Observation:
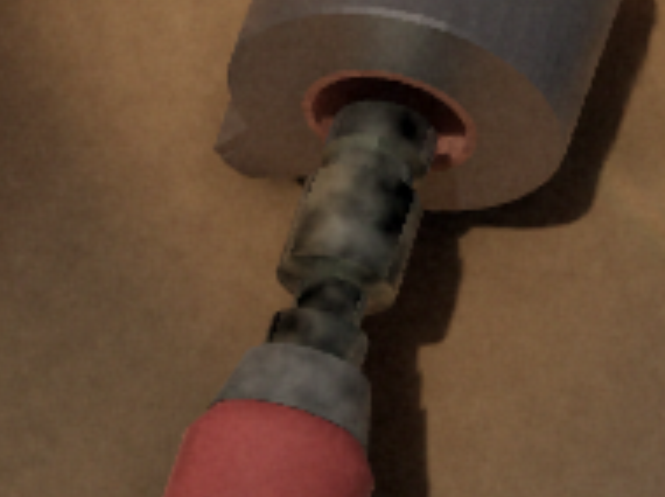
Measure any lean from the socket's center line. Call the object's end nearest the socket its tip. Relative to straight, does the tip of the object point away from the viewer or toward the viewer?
away
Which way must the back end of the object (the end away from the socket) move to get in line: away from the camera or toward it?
Away from the camera
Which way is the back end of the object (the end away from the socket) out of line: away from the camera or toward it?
Toward it
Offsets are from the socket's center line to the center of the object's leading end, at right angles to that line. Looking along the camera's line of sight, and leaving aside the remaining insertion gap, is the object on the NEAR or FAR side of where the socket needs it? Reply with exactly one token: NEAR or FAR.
NEAR
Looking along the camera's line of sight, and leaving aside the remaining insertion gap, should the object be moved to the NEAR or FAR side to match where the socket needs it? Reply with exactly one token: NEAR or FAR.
FAR
